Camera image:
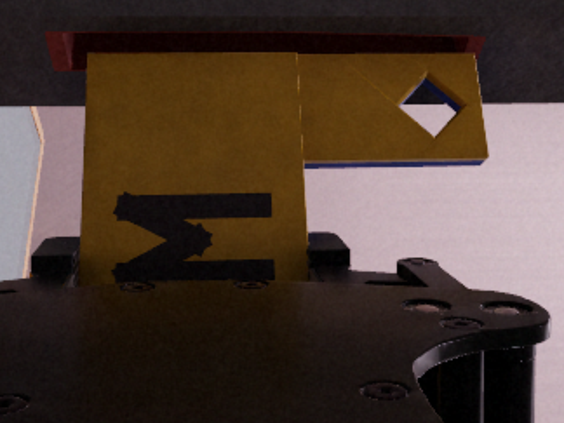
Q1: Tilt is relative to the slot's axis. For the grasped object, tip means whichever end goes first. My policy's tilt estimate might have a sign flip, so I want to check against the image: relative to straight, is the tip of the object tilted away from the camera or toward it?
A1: The tip is tilted toward the camera.
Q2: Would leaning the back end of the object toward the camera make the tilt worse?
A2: No
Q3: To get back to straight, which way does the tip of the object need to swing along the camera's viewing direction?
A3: Away from the camera
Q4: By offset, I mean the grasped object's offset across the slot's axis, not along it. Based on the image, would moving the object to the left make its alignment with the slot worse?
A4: No
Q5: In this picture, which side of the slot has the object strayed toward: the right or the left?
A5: It has strayed toward the right.
